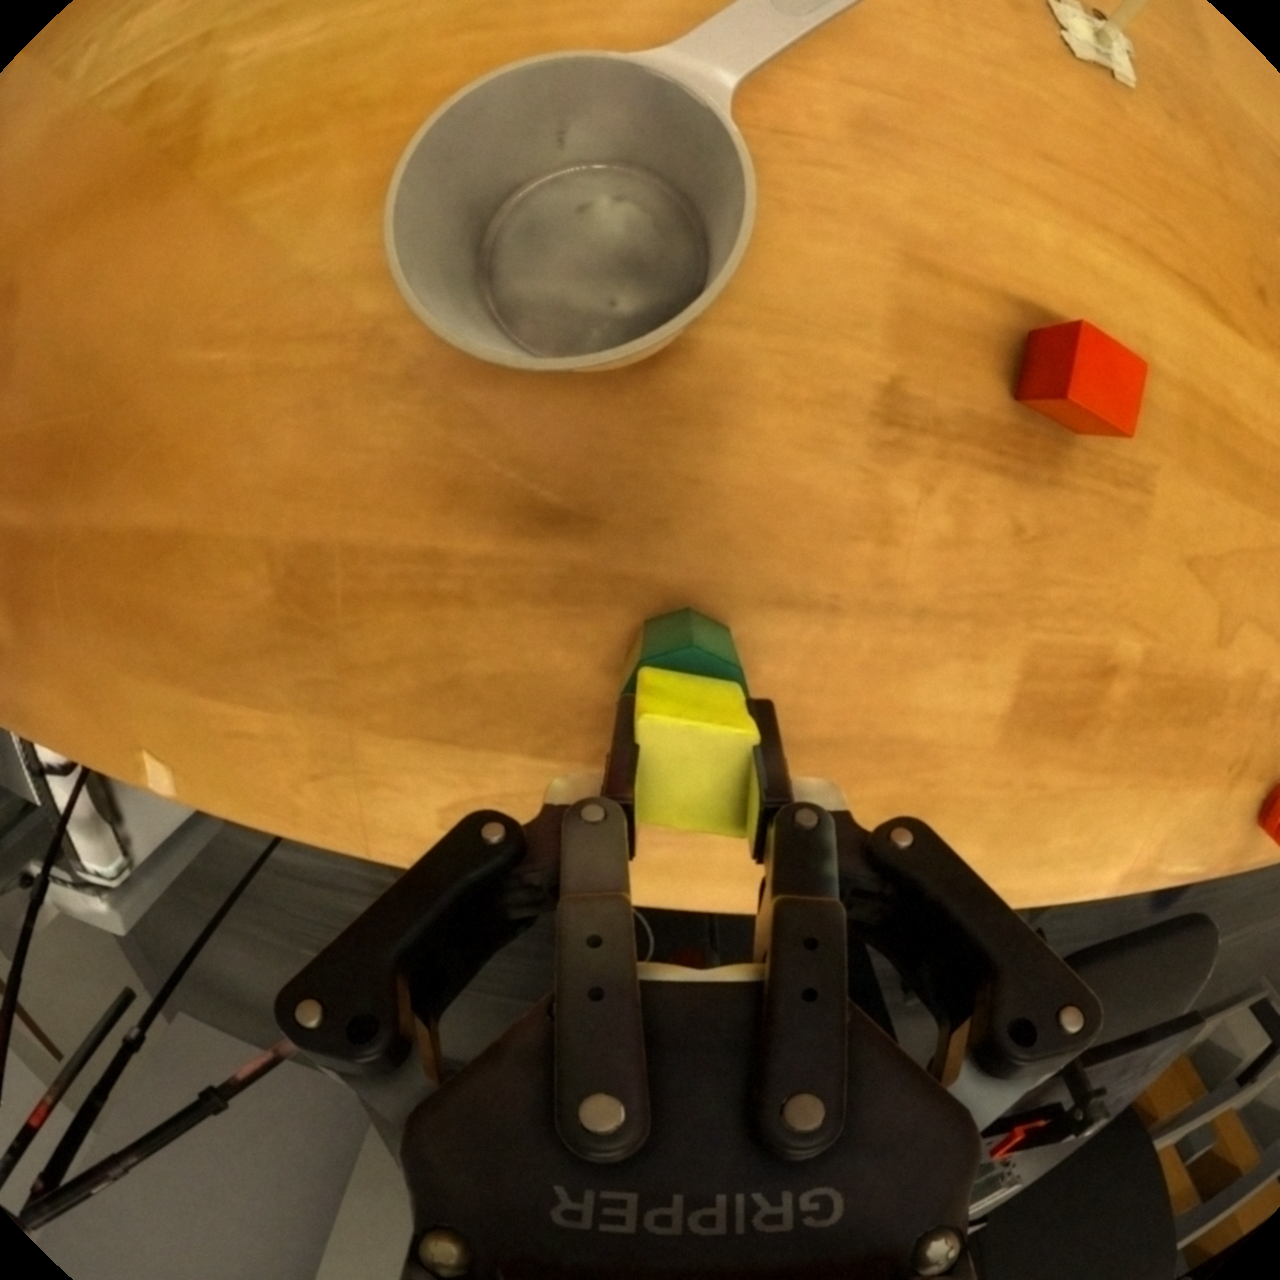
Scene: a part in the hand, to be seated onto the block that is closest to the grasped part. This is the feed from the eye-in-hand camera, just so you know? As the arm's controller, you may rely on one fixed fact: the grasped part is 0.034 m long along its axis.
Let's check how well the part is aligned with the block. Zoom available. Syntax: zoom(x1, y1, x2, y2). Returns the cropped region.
zoom(570, 590, 810, 830)
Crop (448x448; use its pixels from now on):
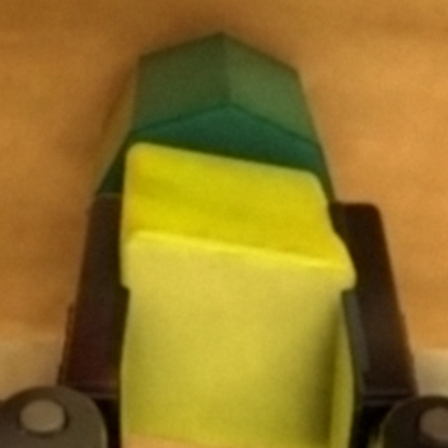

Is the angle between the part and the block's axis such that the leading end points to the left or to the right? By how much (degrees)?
1° left

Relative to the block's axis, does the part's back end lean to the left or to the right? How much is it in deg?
1° right

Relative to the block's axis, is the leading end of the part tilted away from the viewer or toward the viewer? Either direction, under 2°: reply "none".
away

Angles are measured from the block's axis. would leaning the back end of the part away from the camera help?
yes

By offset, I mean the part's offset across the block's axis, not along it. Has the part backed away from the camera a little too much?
Yes

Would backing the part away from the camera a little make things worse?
Yes
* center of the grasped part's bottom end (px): (221, 247)
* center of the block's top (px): (216, 226)
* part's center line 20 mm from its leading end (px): (228, 306)
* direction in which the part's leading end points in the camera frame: [0.03, -0.27, 0.96]
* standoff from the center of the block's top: 3.4 mm
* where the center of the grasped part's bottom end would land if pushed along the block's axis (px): (220, 237)
